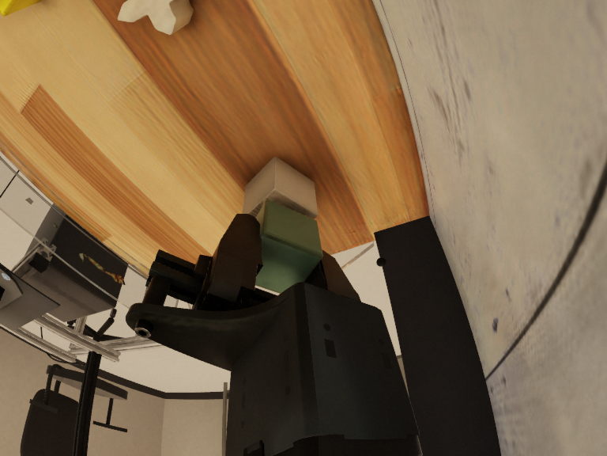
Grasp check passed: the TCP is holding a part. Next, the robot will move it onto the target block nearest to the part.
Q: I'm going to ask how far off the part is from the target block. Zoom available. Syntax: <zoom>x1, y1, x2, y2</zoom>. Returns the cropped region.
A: <zoom>200, 140, 360, 300</zoom>
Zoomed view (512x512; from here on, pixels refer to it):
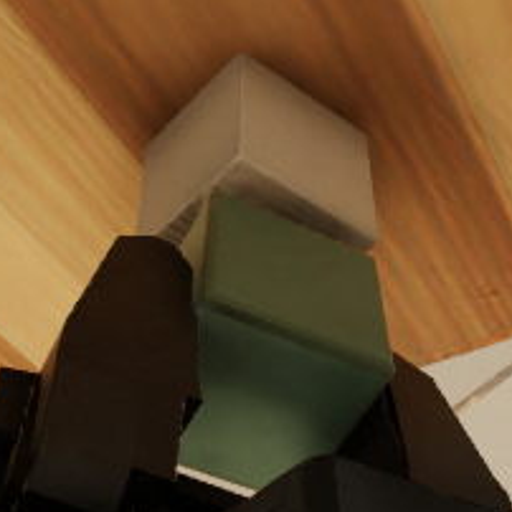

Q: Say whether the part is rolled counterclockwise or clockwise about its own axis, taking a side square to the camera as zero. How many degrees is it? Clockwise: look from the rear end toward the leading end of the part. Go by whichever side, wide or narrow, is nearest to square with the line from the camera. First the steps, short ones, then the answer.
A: Across its leading end, its midline runs from (172, 258) to (333, 323)
Square to the camera, that would run from (165, 290) to (344, 292)
So it's rolled about 26° clockwise
So: clockwise, 26 degrees

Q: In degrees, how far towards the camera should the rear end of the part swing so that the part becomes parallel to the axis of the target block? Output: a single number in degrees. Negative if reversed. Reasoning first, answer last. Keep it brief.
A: If it were straight, the part would be seen about 49° from end-on
It's seen about 35° from end-on
Its rear end leans 49 - 35 = 14° towards the camera, so its leading end points away from the camera
So: -14

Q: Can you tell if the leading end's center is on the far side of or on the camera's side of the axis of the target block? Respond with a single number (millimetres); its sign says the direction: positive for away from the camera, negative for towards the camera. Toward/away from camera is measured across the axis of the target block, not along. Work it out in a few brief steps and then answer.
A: Leading end at (255, 291), target block at (254, 251)
Gap along the axis ≈ 8.5 mm
Pushed straight on, it lands at (255, 253)
Its miss has a component of 1.6 px away from the camera
Scale that way ≈ 4.09 px/mm
Offset = 1.6 / 4.09 = 0.4 mm
So: 0.4

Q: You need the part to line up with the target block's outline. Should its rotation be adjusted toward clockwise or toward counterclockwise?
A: It should be adjusted toward clockwise.

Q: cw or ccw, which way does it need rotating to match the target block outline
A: cw

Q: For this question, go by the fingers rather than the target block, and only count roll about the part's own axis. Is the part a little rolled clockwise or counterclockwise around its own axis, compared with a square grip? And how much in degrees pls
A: counterclockwise, 2 degrees

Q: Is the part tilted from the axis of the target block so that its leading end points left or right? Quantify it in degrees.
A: 0 degrees
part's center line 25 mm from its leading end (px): (254, 394)
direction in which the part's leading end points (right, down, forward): [-0.06, -0.57, 0.82]
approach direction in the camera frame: [-0.05, -0.75, 0.66]
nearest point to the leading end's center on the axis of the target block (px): (254, 290)
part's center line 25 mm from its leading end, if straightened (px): (255, 422)
